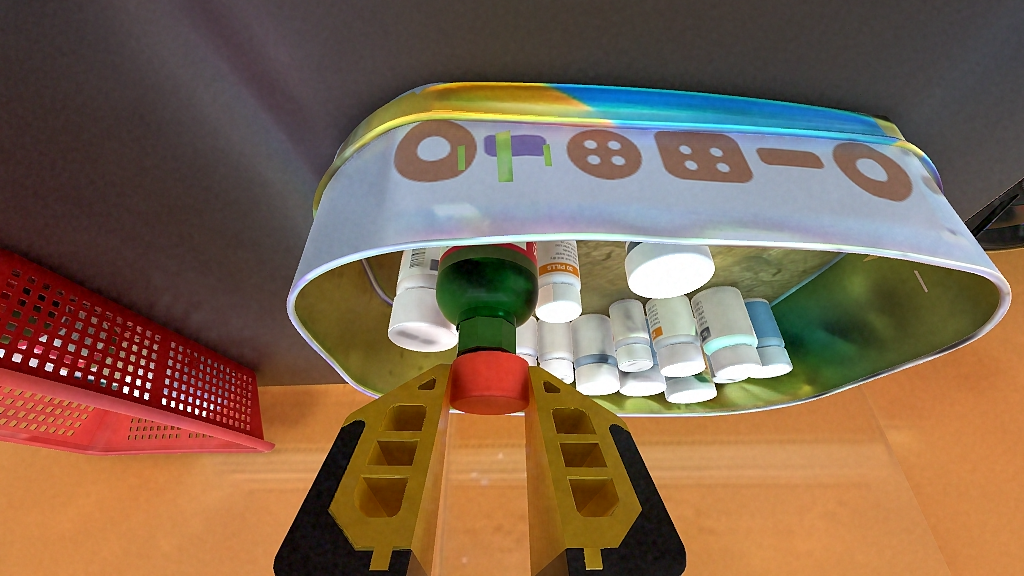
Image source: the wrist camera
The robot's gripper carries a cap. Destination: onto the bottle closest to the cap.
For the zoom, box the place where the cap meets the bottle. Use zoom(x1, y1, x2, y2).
zoom(450, 300, 570, 420)
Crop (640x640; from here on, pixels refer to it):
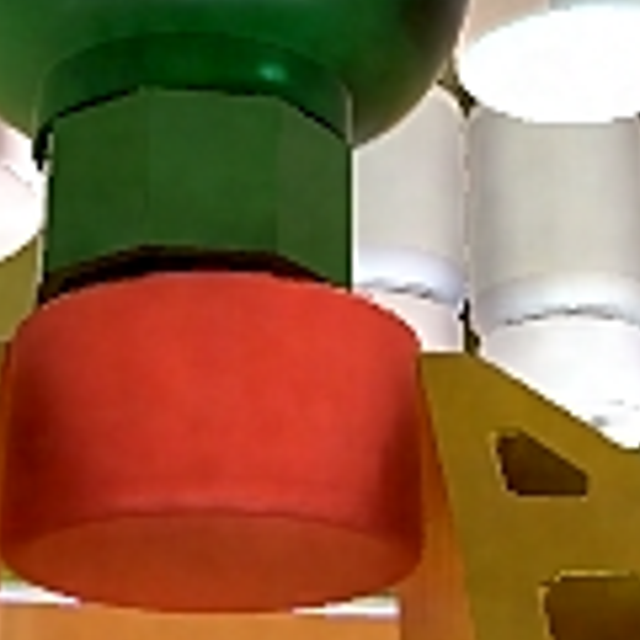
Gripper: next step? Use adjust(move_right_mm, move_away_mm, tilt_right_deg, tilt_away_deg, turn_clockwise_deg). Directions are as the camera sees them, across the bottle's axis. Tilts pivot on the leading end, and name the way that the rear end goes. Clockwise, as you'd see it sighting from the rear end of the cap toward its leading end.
adjust(-1.8, -0.1, 0, 0, 0)
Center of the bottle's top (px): [192, 307]
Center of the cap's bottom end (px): [217, 346]
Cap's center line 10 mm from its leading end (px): [213, 495]
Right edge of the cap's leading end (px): [421, 350]
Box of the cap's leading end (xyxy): [13, 268, 421, 412]
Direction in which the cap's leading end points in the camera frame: [0.00, -0.85, 0.52]
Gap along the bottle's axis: 2.6 mm
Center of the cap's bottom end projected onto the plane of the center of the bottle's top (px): [219, 309]
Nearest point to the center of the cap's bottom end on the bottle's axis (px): [191, 345]
